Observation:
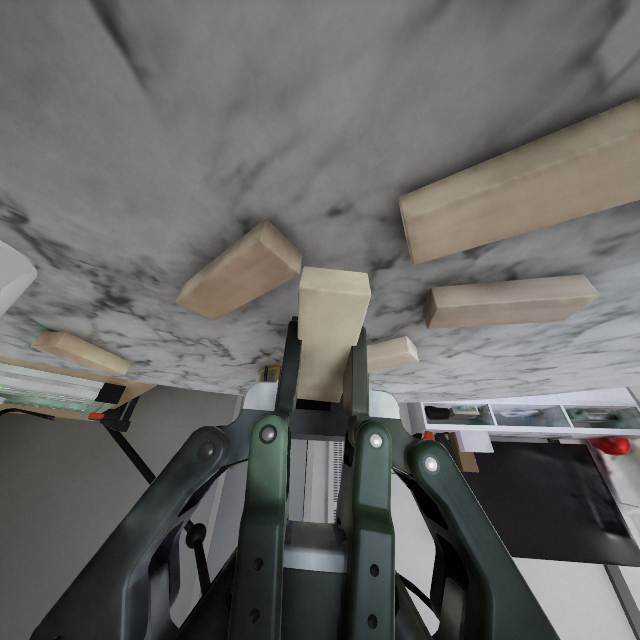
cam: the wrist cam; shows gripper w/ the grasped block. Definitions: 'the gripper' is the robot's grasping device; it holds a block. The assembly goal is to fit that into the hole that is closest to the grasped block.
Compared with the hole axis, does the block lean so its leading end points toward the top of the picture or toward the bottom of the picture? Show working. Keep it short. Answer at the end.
Leading end at (318, 389)
50 mm back along its center line: (327, 329)
If it were straight, that would be at (324, 356)
The difference has a component of 29.1 px toward the top of the picture
At about 2.17 px/mm, that's 29.1 / 2.17 = 13.4 mm
Its tail end leans asin(13.4 / 50) = 16° that way, so its leading end points toward the bottom of the picture
Final answer: down

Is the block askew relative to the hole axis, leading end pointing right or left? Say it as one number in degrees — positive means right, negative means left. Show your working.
Leading end at (318, 389)
50 mm back along its center line: (327, 329)
If it were straight, that would be at (324, 356)
The difference has a component of 3.9 px right
At about 2.4 px/mm, that's 3.9 / 2.4 = 1.6 mm
Its tail end leans asin(1.6 / 50) = 2° that way, so its leading end points left
Final answer: -2

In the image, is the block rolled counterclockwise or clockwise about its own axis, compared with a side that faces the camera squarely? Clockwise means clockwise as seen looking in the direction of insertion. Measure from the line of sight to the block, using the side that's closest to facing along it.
counterclockwise

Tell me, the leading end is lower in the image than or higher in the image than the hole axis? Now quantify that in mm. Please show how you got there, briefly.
Leading end at (318, 389), hole at (314, 396)
Gap along the axis ≈ 6.6 mm
Pushed straight in, it lands at (318, 392)
Its miss has a component of 4.2 px toward the top of the picture
Scale that way ≈ 1.68 px/mm
Offset = 4.2 / 1.68 = 2.5 mm
Final answer: higher, 2.5 mm

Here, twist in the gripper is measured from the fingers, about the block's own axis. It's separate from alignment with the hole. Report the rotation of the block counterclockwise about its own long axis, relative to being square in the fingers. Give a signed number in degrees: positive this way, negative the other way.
-2

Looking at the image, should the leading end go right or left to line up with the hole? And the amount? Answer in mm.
left, 2.2 mm

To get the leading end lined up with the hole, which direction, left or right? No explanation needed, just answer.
left

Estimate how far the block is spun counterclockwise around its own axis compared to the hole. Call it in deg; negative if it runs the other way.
-2
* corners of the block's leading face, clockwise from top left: (299, 376), (339, 380), (339, 403), (295, 398)
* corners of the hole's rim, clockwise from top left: (294, 382), (335, 384), (335, 411), (292, 408)
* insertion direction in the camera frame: [-0.05, 0.53, 0.85]
